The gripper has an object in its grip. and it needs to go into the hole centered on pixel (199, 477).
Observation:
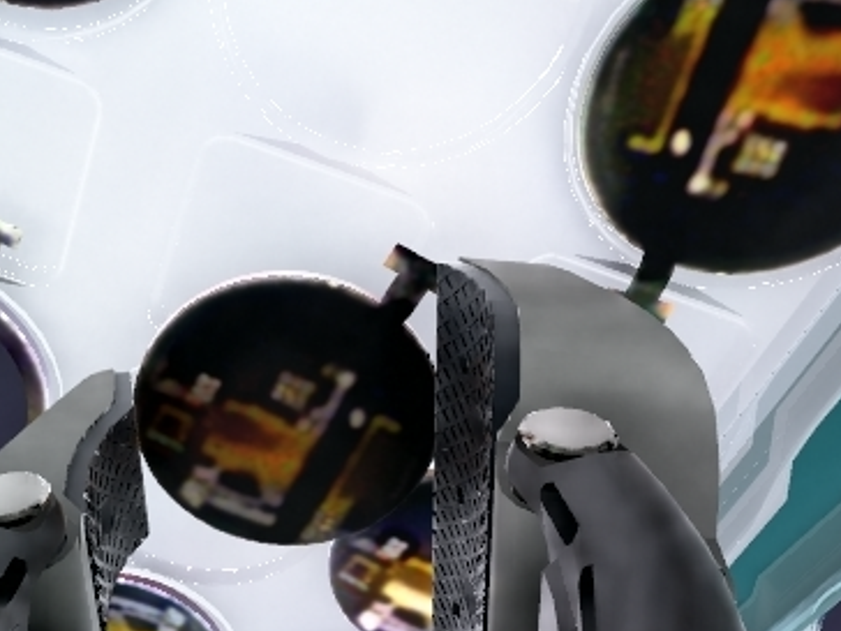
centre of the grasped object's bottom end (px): (285, 411)
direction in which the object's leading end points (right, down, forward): [0.07, -0.39, 0.92]
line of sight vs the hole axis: 40°
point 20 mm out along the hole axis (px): (178, 558)
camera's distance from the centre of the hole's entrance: 15.4 cm
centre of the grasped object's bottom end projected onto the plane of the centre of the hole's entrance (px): (291, 371)

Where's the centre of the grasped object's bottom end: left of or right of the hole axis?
right

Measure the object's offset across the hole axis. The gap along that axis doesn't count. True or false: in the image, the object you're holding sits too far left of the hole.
False

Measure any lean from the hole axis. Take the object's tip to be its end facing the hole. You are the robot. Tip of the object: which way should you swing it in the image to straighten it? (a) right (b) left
a

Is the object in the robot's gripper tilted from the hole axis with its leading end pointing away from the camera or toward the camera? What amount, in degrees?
away, 5°

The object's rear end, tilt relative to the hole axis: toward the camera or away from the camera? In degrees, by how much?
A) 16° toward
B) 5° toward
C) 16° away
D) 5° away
B

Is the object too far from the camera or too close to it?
Too close to the camera, by 25.7 mm.

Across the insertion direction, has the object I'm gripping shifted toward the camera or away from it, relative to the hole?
It has shifted toward the camera.
